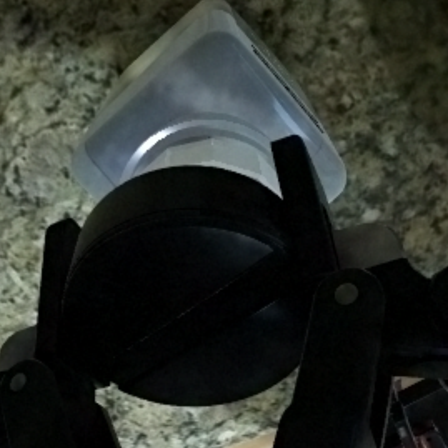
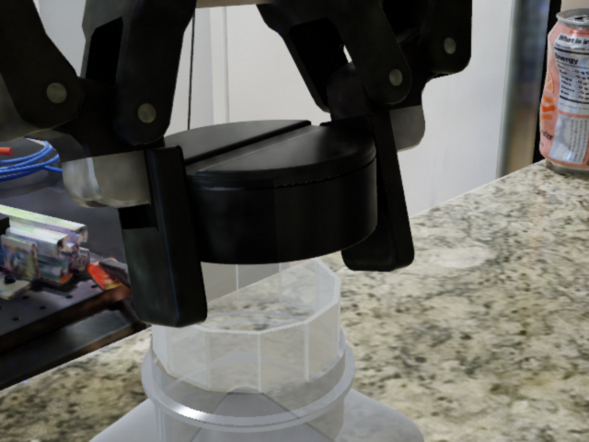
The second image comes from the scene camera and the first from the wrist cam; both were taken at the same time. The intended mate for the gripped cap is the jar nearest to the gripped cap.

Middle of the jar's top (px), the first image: (209, 246)
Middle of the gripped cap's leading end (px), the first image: (192, 266)
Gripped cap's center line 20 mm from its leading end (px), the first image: (191, 328)
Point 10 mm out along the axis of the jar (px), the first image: (209, 266)
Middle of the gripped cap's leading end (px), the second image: (263, 227)
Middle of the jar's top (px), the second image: (246, 285)
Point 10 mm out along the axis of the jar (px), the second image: (245, 249)
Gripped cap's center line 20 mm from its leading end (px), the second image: (258, 144)
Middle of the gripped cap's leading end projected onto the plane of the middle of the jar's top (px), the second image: (264, 293)
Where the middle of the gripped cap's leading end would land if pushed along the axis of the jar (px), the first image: (194, 229)
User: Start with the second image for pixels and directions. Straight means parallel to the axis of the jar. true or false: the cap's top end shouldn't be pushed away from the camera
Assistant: true
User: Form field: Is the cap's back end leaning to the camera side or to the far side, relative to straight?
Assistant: The back end leans 6° to the far side.
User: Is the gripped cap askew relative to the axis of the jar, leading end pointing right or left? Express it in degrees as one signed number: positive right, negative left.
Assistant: 2
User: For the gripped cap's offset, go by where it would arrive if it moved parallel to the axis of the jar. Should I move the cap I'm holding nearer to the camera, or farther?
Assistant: I should move it farther.
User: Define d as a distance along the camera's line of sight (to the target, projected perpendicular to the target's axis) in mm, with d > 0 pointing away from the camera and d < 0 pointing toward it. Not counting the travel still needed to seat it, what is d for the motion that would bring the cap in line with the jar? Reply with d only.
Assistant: 4
